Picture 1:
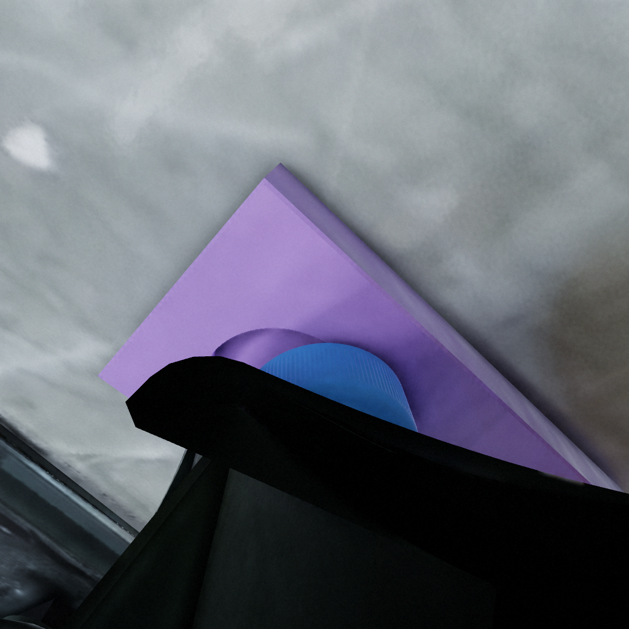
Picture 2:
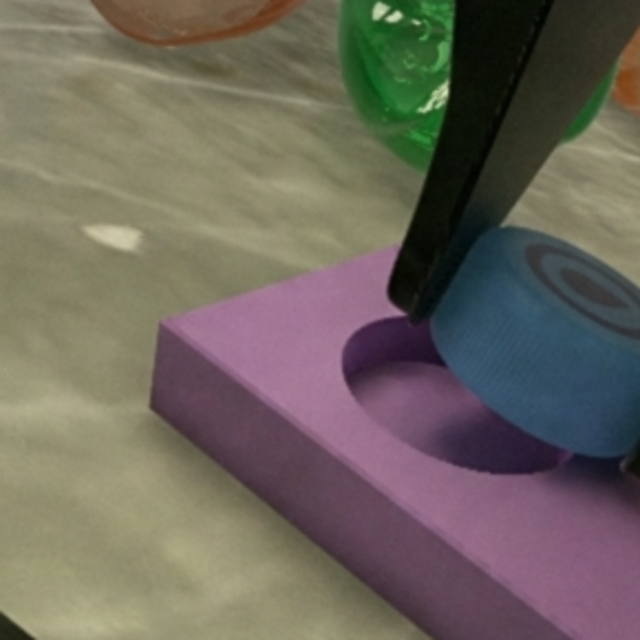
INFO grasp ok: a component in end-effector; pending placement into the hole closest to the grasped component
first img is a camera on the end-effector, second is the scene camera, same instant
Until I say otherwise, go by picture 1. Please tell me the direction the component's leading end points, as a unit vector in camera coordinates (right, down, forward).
[-0.05, -0.45, 0.89]
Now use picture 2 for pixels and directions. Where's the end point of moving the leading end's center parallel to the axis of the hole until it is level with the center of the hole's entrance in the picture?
(525, 397)
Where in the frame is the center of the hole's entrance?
(464, 388)
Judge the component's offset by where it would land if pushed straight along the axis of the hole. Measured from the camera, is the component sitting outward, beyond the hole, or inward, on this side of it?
Outward
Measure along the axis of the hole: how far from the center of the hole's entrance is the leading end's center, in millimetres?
4.1 mm
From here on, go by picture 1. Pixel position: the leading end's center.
(323, 414)
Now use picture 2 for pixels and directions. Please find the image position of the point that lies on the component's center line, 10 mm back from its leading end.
(576, 315)
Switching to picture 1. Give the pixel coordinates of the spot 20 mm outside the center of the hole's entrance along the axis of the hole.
(260, 474)
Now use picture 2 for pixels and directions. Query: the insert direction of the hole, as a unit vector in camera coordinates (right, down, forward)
[-0.29, 0.72, 0.63]
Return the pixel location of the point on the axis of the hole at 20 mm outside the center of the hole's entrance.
(517, 259)
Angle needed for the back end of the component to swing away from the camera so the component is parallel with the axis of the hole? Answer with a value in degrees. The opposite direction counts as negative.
-5.3
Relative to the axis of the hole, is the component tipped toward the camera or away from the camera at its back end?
away
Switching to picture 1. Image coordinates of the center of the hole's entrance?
(281, 399)
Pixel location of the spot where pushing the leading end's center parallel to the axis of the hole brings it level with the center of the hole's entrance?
(325, 400)
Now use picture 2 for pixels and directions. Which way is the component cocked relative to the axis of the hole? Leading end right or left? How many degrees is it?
8.5° left
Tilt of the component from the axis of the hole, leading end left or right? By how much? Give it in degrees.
8.5° left
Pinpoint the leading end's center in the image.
(536, 374)
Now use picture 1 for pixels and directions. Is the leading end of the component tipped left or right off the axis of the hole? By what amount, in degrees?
9.4° left
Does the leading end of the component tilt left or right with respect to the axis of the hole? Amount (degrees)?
9.4° left
